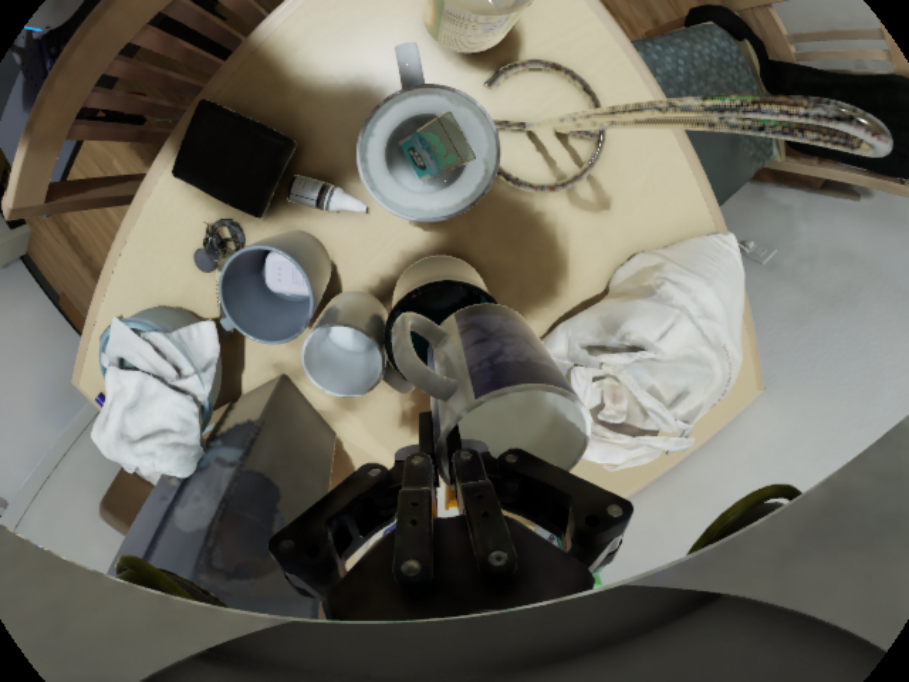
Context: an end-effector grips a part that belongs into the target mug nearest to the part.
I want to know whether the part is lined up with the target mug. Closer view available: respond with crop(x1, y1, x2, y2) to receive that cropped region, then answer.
crop(320, 190, 650, 520)
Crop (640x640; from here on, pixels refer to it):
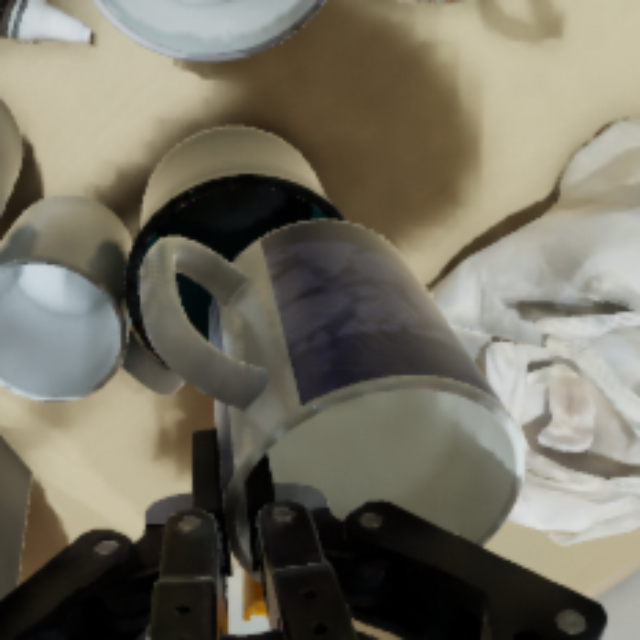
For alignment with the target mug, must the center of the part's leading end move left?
Yes
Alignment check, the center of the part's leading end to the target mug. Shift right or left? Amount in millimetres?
Left, 24 mm
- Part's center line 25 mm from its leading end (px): (328, 357)
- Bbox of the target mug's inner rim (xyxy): [134, 187, 354, 381]
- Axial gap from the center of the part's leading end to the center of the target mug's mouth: 53 mm
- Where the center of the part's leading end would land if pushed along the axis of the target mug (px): (294, 253)
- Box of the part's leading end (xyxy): [209, 219, 417, 404]
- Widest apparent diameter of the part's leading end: 212 px
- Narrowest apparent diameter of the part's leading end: 181 px
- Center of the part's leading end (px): (315, 318)
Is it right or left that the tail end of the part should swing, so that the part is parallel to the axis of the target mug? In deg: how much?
Left, 1 degree
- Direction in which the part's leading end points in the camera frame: [-0.11, -0.47, 0.88]
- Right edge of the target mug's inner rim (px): (354, 267)
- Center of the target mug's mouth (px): (246, 292)
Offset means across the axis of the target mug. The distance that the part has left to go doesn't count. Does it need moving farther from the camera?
Yes.
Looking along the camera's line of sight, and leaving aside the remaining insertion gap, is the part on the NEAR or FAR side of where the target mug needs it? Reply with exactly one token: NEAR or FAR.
NEAR
